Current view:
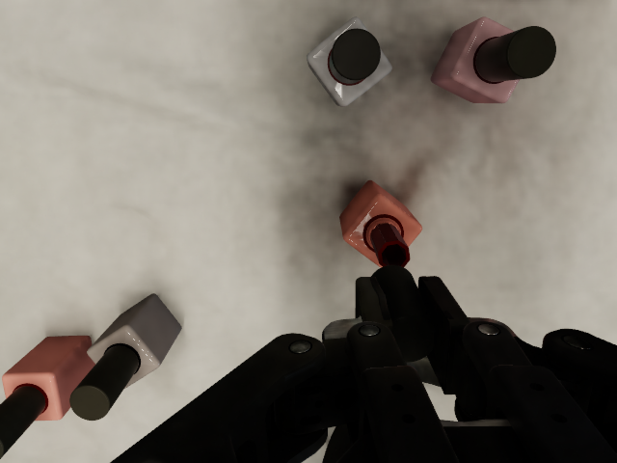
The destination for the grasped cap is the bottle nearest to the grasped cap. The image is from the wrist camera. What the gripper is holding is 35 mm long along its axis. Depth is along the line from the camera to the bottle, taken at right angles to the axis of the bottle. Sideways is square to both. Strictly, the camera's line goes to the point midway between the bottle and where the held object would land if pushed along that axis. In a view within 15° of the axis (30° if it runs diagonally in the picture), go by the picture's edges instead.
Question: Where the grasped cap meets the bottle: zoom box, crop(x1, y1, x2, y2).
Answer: crop(330, 190, 480, 340)
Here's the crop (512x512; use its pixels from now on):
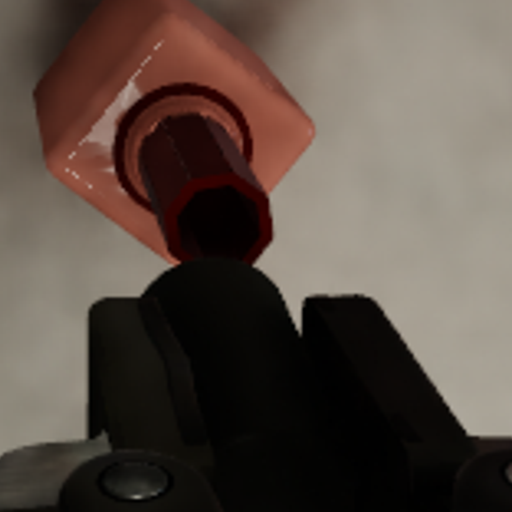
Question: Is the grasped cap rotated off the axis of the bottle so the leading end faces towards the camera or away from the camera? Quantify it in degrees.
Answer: towards, 7 degrees
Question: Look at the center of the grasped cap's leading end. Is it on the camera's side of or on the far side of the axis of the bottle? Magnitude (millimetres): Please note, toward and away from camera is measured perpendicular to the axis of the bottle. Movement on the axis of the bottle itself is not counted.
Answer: far side, 5.6 mm
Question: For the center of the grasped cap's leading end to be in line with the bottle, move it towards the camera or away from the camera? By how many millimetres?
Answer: towards, 5.6 mm
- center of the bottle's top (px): (219, 226)
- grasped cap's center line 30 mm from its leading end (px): (260, 483)
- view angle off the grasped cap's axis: 29 degrees
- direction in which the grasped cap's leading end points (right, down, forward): [0.00, -0.37, 0.93]
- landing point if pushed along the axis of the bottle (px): (193, 288)
